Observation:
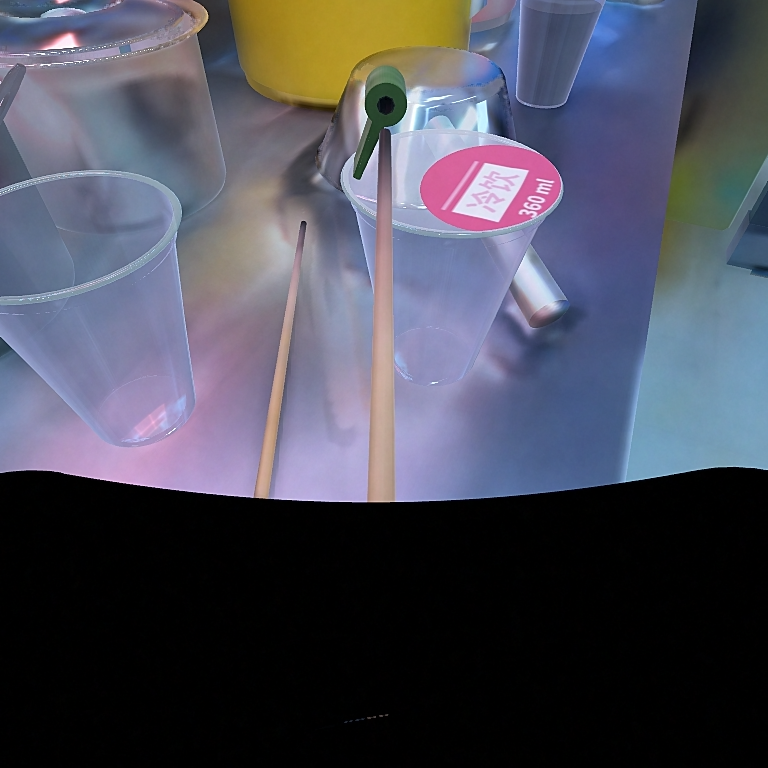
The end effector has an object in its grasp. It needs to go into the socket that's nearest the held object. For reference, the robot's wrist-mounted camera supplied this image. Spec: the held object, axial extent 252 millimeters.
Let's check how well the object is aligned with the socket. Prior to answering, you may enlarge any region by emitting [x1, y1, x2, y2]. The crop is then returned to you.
[330, 90, 430, 190]
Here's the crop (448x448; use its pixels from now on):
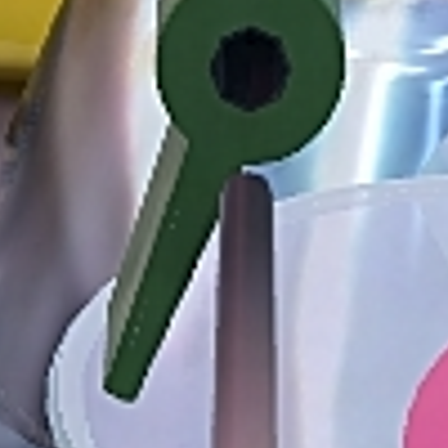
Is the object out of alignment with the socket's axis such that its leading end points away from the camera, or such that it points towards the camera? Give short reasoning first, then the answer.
If it were straight, the object would be seen about 23° from end-on
It's seen about 28° from end-on
Its tail end leans 28 - 23 = 5° away from the camera, so its leading end points towards the camera
Answer: towards
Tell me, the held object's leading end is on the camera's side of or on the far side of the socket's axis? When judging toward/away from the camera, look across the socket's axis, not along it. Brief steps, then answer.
Leading end at (247, 196), socket at (250, 69)
Gap along the axis ≈ 13.8 mm
Pushed straight in, it lands at (245, 132)
Its miss has a component of 63.0 px away from the camera
Scale that way ≈ 11.48 px/mm
Offset = 63.0 / 11.48 = 5.5 mm
Answer: far side
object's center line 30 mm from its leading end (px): (245, 389)
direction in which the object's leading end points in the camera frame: [0.01, -0.80, 0.60]
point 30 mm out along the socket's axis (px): (254, 212)
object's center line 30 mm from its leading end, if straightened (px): (250, 357)
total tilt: 5°
